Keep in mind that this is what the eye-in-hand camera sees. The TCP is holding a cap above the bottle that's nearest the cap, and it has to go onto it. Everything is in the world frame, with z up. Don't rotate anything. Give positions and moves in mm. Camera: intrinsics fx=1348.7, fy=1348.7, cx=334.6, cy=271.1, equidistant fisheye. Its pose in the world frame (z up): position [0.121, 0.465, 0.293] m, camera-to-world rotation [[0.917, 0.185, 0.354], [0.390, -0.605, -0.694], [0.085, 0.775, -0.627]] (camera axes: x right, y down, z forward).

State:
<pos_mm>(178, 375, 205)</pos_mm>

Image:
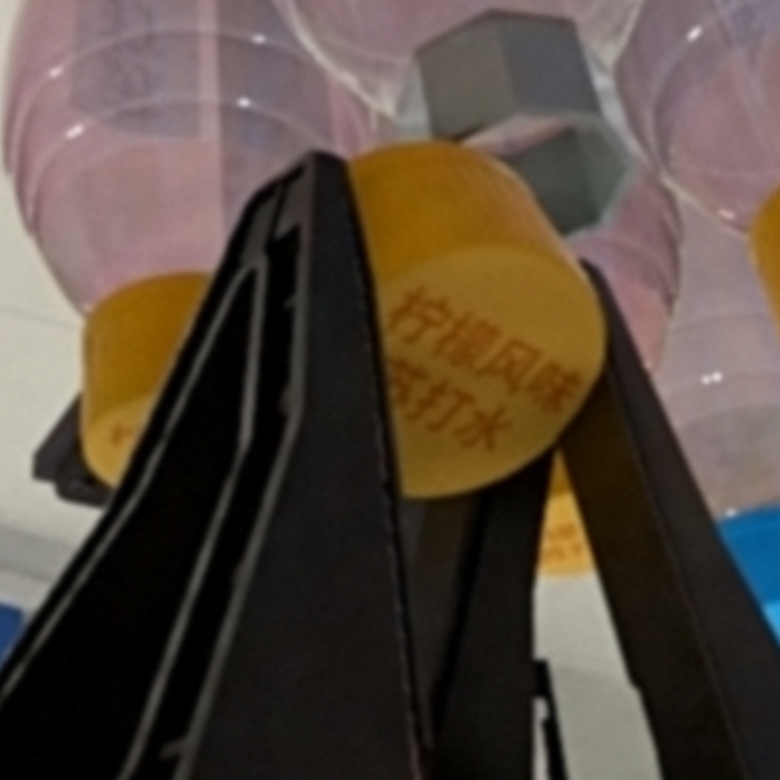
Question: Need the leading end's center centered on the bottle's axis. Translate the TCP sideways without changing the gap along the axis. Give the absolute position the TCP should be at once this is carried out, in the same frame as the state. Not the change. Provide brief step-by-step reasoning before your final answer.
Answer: Now at (178, 375, 205)
Move by (14, 6, 0)
x: 178 + 14 = 192
y: 375 + 6 = 381
z: 205 + 0 = 205
Final answer: (192, 381, 205)
